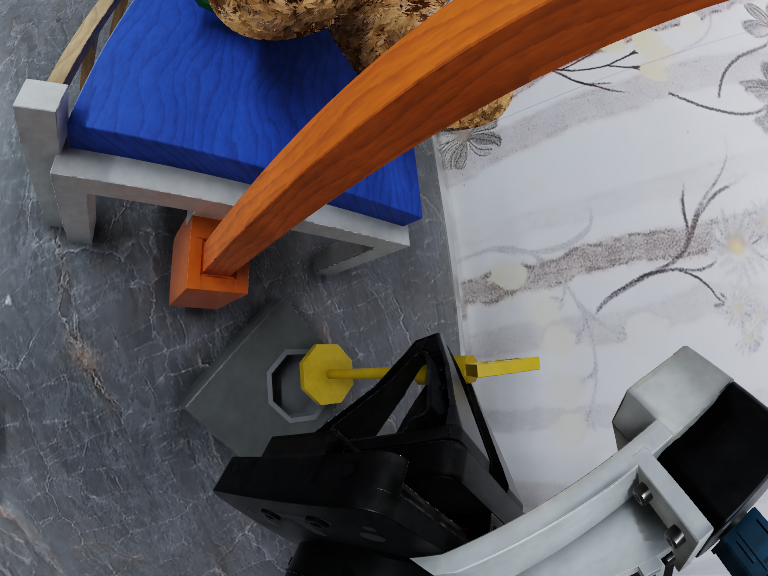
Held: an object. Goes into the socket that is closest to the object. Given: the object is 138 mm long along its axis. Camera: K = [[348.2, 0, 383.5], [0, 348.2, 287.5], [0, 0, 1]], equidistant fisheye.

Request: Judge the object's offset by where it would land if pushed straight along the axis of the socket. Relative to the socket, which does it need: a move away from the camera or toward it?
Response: toward
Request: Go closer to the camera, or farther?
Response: Closer.
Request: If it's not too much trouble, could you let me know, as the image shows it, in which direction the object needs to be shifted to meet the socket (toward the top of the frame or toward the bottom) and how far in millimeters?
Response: Toward the bottom of the frame, 8 mm
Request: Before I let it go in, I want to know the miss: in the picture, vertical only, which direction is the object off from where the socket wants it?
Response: Up
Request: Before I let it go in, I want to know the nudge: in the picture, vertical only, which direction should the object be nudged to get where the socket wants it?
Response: Down
